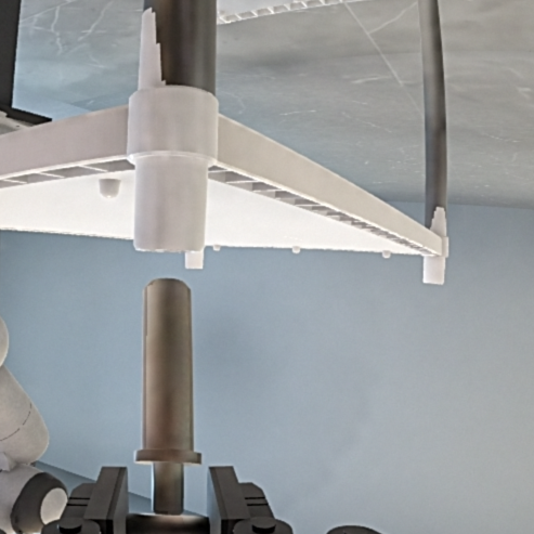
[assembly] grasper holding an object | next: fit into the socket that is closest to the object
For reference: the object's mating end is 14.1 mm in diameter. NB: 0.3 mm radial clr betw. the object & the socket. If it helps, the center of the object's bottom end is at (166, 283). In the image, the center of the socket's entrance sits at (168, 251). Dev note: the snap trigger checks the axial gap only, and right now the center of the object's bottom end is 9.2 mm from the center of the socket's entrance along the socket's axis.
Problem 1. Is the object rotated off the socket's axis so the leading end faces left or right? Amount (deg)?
left, 1°
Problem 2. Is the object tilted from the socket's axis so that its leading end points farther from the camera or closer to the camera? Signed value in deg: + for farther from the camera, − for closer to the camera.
19
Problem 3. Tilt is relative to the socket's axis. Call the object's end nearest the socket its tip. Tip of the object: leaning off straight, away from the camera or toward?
Away
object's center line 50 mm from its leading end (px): (161, 459)
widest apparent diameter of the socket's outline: 53 px
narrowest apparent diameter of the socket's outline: 2 px
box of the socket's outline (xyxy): [142, 249, 195, 252]
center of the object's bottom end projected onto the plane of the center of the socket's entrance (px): (168, 251)
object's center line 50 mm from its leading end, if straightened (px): (160, 450)
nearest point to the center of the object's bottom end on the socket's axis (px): (167, 283)
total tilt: 19°
